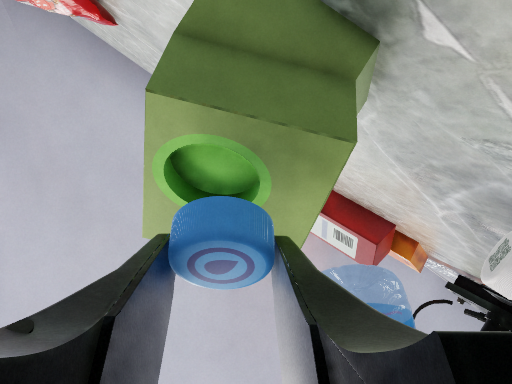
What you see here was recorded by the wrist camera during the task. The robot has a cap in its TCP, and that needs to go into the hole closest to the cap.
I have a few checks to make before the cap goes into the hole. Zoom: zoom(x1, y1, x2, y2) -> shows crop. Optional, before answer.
zoom(120, 100, 360, 340)
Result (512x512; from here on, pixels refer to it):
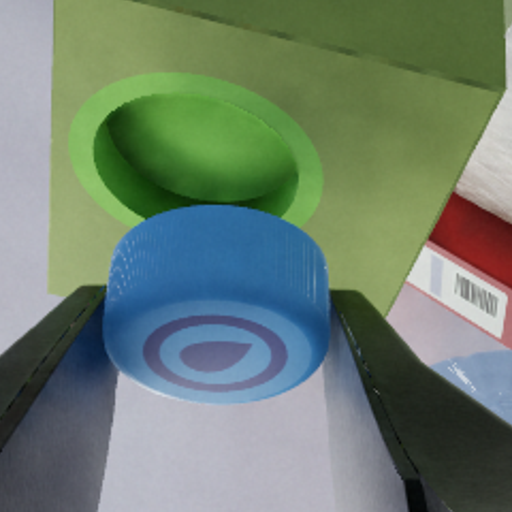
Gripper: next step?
Tilt the cap's rear end 7 degrees left, pivoting on its leading end. Move the cap 7.7 mm left and 0.8 mm towards the camera. Then guide it straight in.
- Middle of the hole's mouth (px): x=195, y=170
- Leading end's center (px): x=220, y=275
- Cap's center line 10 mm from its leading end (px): x=216, y=331
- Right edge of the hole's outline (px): x=296, y=195
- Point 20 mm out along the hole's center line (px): x=169, y=267
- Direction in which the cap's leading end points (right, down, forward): [0.00, -0.75, 0.66]
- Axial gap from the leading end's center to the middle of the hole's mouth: 18.7 mm
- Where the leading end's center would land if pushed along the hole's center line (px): x=240, y=185
